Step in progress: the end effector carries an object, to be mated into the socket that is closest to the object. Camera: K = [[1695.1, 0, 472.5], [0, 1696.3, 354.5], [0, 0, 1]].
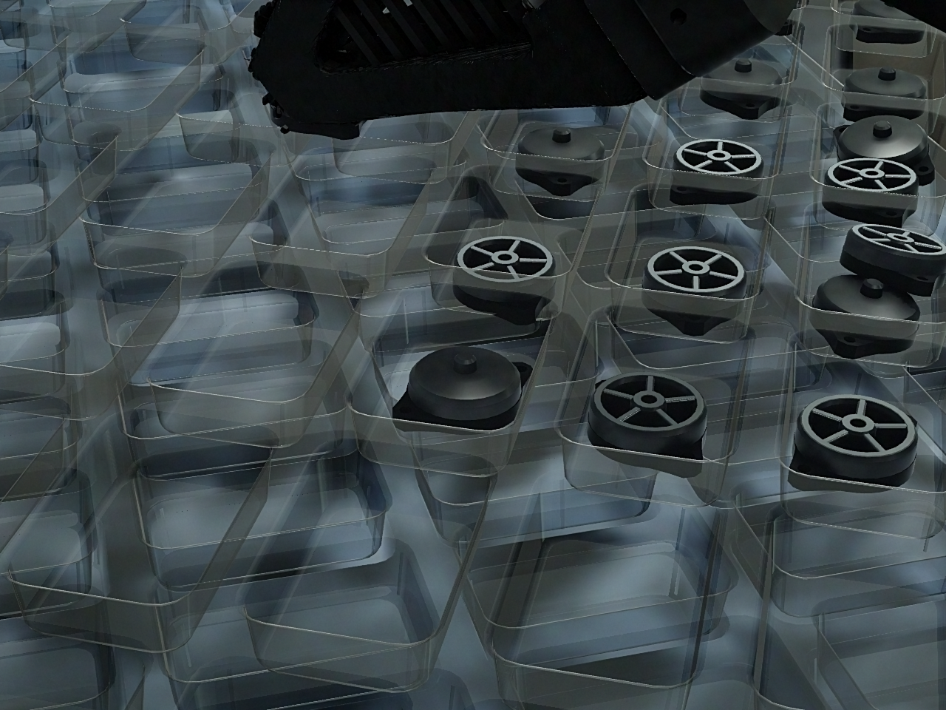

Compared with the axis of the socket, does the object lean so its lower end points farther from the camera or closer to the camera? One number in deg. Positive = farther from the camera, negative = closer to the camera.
0

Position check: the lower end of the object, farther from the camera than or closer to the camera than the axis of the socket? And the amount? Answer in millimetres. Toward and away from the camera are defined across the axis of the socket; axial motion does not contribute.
9 mm farther

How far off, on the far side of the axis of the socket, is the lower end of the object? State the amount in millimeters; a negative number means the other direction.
9

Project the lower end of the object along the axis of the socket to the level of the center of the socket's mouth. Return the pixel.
(322, 177)

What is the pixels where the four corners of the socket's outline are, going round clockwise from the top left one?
(310, 146), (438, 160), (383, 256), (241, 239)

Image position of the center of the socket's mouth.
(344, 198)

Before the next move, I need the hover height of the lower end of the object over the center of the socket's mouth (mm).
13
